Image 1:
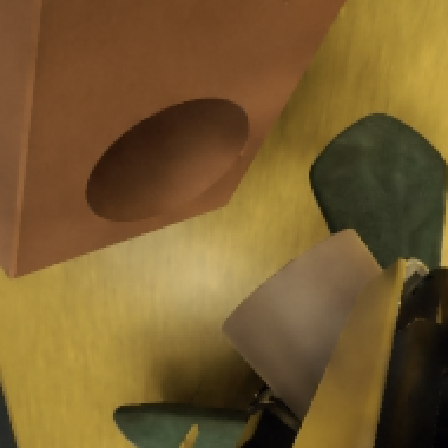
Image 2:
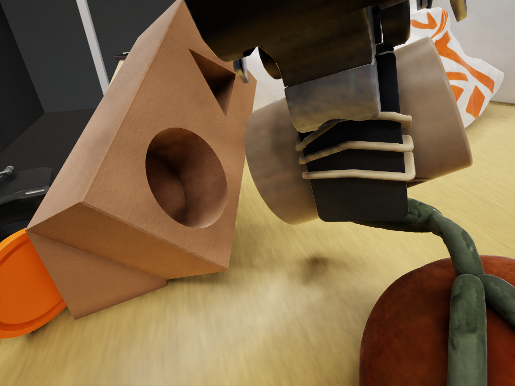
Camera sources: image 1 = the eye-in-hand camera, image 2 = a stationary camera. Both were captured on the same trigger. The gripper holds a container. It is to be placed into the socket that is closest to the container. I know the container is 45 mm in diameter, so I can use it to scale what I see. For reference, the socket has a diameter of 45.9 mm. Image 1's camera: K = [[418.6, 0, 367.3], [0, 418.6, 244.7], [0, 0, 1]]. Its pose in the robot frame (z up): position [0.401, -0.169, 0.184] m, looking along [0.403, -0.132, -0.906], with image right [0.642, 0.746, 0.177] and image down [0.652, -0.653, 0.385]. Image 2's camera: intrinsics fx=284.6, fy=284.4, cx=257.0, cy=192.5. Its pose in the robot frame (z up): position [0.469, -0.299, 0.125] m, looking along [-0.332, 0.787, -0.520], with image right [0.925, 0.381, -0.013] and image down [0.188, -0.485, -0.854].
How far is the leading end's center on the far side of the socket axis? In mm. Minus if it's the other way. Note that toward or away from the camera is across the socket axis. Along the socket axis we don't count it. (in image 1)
+9
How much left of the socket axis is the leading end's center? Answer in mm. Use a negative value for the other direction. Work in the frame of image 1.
-4
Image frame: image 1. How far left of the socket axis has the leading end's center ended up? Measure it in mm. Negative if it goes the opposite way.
-4
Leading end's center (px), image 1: x=291, y=280
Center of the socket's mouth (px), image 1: x=176, y=164
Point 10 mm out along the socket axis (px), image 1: x=199, y=192
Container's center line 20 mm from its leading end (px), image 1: x=336, y=337
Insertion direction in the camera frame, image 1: [-0.65, -0.76, 0.09]
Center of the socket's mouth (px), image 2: x=192, y=176
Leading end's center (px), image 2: x=283, y=166
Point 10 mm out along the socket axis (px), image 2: x=208, y=170
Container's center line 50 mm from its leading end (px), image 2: x=435, y=107
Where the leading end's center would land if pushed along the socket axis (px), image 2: x=204, y=194
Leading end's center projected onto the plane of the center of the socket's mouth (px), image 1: x=199, y=168
